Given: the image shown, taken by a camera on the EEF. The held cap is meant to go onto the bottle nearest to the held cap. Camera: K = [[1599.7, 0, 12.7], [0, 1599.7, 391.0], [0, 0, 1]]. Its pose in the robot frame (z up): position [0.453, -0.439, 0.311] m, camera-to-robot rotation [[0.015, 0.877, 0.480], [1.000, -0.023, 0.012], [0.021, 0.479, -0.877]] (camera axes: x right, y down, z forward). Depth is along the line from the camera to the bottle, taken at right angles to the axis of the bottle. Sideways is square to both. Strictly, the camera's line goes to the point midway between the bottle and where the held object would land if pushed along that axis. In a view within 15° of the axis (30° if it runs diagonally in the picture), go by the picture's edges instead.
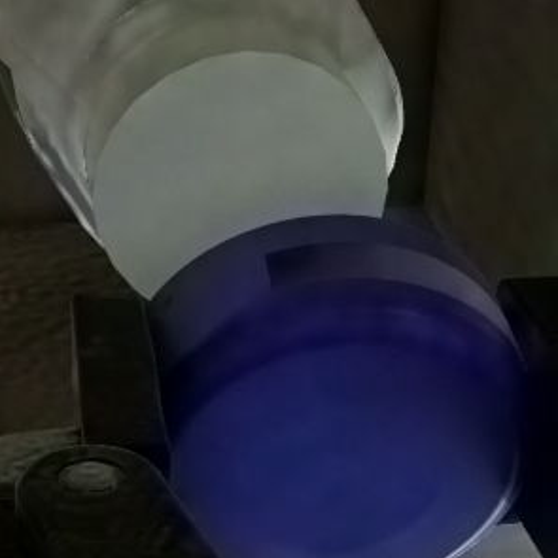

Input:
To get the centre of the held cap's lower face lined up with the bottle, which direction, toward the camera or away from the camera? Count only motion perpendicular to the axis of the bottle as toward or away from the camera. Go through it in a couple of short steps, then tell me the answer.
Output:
Leading end at (310,365), bottle at (240,194)
Gap along the axis ≈ 34.6 mm
Pushed straight on, it lands at (259,236)
Its miss has a component of 46.6 px away from the camera
Scale that way ≈ 7.35 px/mm
Offset = 46.6 / 7.35 = 6.3 mm
Answer: Toward
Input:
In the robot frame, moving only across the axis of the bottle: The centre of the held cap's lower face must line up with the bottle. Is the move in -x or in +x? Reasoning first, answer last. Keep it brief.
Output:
Move right ≈ -0.3 mm, along [-0.39, 0.92, 0.00]
Move away from the camera ≈ -6.3 mm, along [0.92, 0.39, 0.00]
x: -0.3 × -0.39 + -6.3 × 0.92 = -5.7 mm
Answer: -x
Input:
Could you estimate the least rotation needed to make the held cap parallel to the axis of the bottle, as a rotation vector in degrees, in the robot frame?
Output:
[-1, -11, 0]
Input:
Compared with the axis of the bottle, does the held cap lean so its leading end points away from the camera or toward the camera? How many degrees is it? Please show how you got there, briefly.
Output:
Leading end at (310,365)
10 mm back along its center line: (325,427)
If it were straight, that would be at (328,411)
The difference has a component of 14.8 px away from the camera
At about 8.44 px/mm, that's 14.8 / 8.44 = 1.8 mm
Its back end leans asin(1.8 / 10) = 10° that way, so its leading end points toward the camera
Answer: 10 degrees toward
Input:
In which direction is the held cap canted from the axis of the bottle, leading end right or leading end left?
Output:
Right
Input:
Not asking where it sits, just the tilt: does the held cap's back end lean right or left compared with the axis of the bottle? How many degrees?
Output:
5 degrees left
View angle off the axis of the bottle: 23 degrees
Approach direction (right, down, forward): [-0.02, -0.48, 0.88]
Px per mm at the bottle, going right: 8.2
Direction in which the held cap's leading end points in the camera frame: [-0.01, -0.64, 0.77]
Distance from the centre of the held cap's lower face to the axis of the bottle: 6.3 mm
